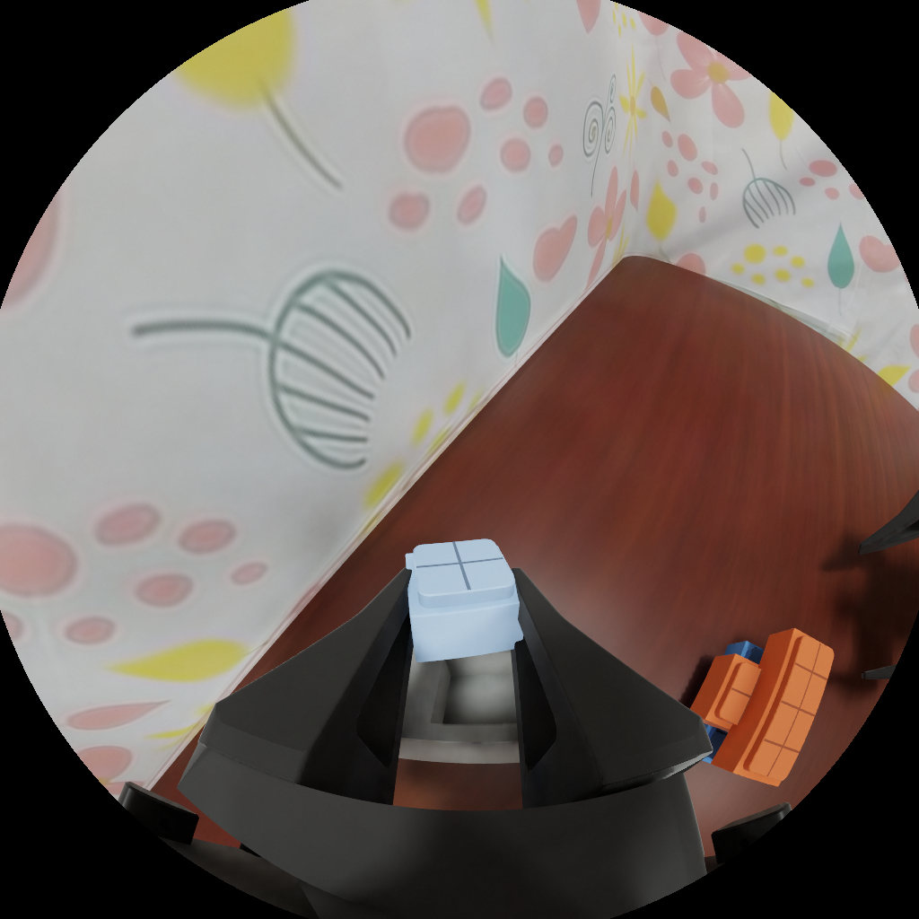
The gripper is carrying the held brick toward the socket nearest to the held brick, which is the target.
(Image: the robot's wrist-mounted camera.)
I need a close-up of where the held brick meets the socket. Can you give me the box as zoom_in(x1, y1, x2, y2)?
zoom_in(330, 530, 560, 760)
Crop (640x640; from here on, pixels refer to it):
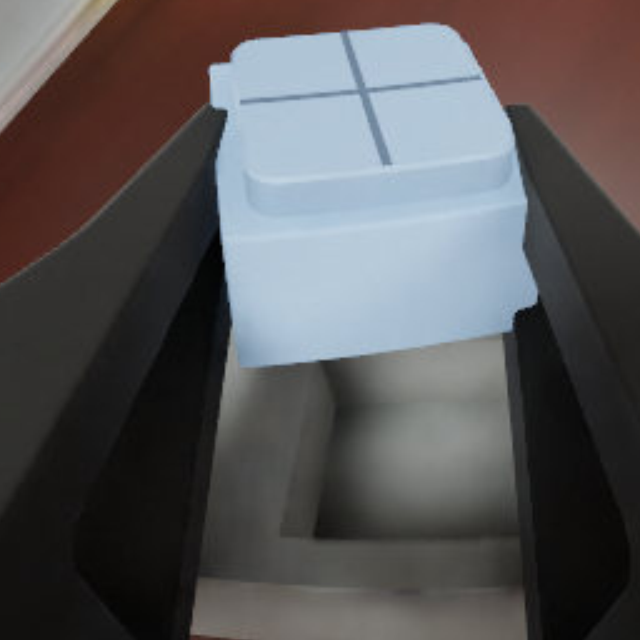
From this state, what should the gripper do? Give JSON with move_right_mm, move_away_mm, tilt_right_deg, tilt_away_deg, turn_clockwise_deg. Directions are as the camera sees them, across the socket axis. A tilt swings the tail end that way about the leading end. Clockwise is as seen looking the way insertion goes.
{"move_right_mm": 1.4, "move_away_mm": -8.9, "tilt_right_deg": -10, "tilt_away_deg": 1, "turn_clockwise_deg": 17}
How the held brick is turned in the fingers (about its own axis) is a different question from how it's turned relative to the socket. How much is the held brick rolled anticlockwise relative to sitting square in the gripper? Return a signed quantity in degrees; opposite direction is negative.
11.8
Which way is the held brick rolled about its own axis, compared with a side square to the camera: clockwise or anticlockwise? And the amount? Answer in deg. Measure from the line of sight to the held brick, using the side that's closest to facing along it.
Anticlockwise, 10.1 deg
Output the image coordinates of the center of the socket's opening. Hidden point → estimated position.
(422, 436)
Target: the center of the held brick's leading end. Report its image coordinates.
(363, 254)
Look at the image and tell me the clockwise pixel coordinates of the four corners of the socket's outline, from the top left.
(317, 348), (546, 336), (553, 534), (278, 537)
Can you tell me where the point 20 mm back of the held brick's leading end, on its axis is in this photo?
(362, 121)
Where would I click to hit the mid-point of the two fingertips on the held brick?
(369, 141)
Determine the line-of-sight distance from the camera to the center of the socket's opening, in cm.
12.9 cm
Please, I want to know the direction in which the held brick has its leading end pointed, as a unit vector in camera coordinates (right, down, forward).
[0.01, 0.96, 0.28]
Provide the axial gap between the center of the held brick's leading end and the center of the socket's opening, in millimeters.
28 mm
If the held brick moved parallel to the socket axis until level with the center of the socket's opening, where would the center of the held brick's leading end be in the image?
(399, 389)
